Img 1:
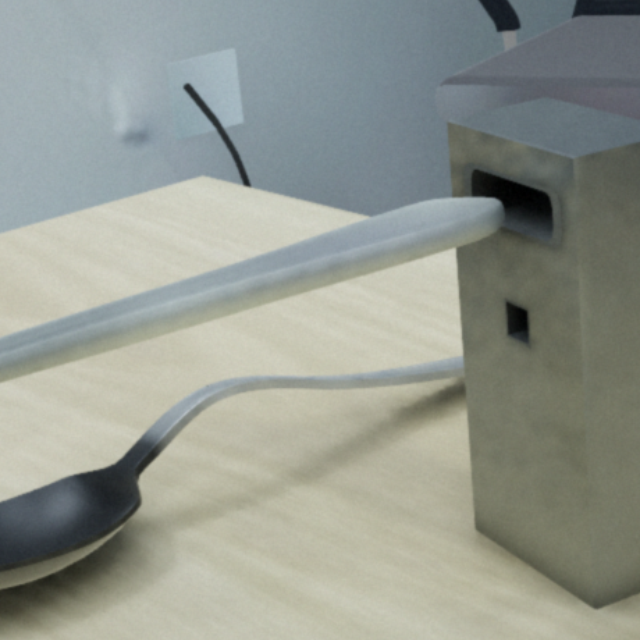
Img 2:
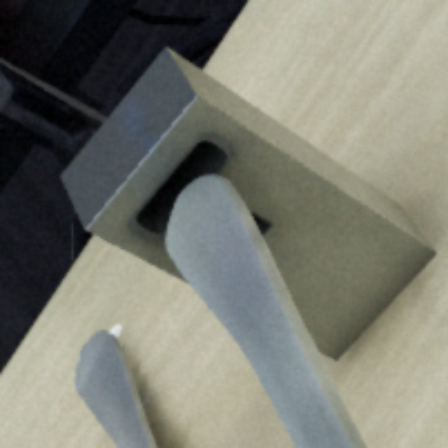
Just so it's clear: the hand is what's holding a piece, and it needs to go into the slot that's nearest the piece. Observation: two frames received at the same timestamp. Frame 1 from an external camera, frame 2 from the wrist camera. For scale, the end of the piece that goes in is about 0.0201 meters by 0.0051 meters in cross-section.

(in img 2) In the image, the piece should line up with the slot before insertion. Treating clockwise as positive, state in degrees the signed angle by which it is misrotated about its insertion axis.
-7°

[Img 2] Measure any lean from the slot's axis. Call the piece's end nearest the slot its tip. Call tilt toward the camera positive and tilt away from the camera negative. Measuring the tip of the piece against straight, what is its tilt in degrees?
+3°
